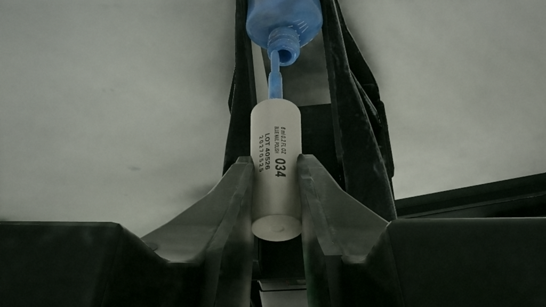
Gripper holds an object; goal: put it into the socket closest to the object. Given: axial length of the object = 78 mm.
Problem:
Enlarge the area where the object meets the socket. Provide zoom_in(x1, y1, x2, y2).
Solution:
zoom_in(210, 0, 320, 110)
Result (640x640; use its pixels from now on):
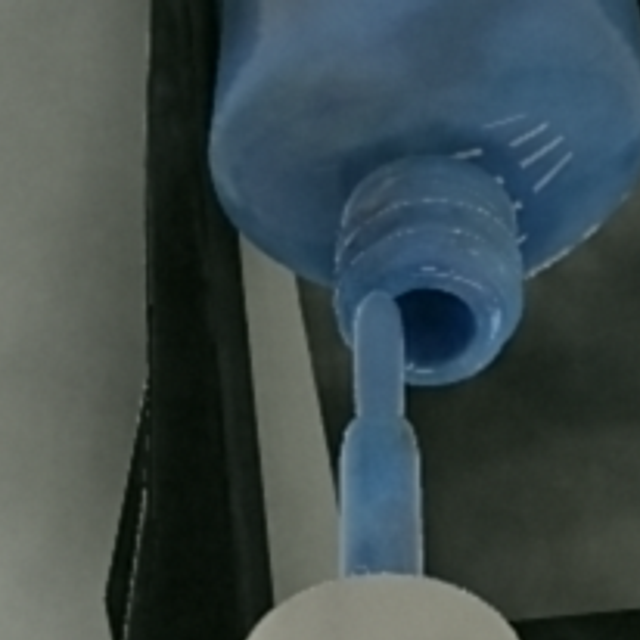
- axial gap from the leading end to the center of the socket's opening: 1 mm
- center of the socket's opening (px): (427, 326)
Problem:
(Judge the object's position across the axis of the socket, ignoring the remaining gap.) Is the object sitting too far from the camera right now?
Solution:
No
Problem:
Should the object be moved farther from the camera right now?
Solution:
Yes
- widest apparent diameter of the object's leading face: 42 px
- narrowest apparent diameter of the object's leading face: 33 px
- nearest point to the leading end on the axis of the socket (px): (427, 337)
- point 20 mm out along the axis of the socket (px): (427, 541)
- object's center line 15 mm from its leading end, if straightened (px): (375, 458)
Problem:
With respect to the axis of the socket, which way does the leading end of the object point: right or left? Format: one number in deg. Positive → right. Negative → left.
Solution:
-1
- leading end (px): (378, 298)
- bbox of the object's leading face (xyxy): [357, 281, 399, 315]
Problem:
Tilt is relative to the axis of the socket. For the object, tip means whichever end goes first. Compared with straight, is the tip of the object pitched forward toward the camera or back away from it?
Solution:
The tip is pitched back away from the camera.
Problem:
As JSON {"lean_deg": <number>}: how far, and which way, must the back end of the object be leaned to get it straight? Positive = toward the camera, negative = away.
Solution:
{"lean_deg": -2}
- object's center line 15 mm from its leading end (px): (379, 452)
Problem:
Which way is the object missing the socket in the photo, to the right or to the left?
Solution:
It's missing it to the left.
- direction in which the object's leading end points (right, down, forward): [0.00, -0.77, 0.63]
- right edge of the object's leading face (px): (399, 298)
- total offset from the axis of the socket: 5 mm
